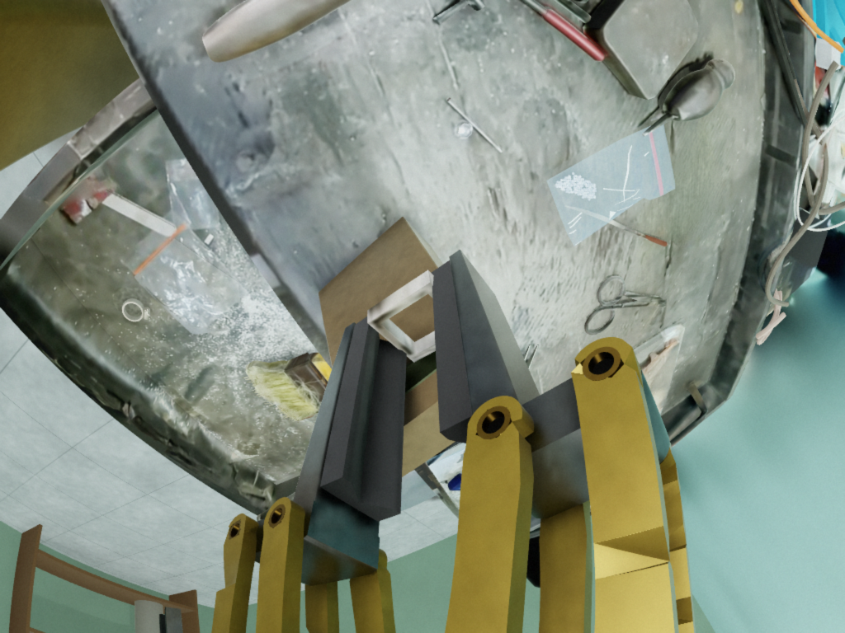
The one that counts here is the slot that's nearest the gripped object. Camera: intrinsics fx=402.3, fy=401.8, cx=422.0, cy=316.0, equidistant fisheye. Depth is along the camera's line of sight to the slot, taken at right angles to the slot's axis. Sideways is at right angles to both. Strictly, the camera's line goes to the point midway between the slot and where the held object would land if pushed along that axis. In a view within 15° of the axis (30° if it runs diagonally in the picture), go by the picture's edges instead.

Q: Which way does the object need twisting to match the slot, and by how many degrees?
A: Counterclockwise, 15°

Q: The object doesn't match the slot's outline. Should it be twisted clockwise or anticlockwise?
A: anticlockwise

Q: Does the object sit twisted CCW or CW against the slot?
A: It sits twisted 15° CW.

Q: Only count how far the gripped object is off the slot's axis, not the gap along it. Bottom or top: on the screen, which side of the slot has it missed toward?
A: top

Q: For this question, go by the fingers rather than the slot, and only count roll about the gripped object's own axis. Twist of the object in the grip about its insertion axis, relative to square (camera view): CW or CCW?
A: CW
